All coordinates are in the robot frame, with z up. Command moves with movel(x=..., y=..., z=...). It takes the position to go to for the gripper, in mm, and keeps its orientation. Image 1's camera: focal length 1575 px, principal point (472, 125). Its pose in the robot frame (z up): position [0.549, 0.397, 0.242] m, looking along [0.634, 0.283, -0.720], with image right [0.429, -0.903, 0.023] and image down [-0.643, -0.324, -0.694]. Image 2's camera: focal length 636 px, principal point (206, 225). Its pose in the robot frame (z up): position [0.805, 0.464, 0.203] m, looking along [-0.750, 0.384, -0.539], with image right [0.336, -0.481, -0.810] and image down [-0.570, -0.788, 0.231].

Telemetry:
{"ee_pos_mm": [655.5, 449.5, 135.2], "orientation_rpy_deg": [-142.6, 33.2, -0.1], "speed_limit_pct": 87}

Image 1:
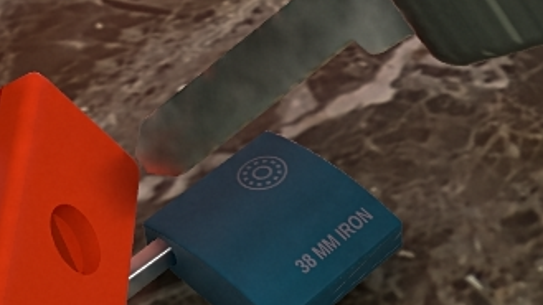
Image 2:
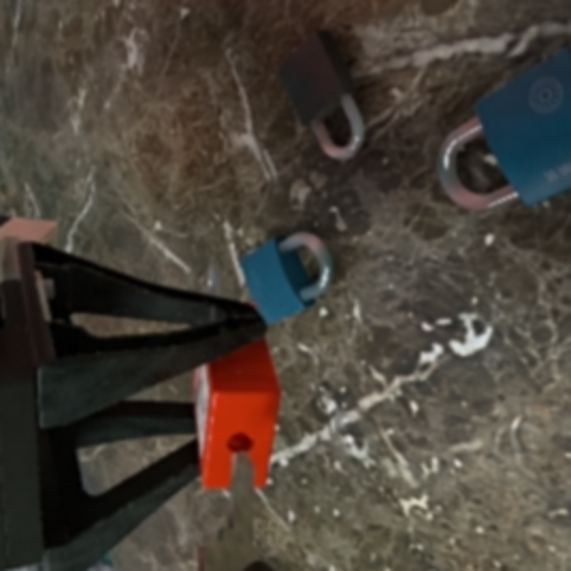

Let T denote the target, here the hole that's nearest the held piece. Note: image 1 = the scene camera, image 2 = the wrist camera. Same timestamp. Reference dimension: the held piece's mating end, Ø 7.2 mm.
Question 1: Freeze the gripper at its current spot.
movel(x=655.5, y=449.5, z=135.2)

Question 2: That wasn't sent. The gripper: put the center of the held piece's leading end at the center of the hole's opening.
movel(x=646.7, y=453.5, z=129.4)
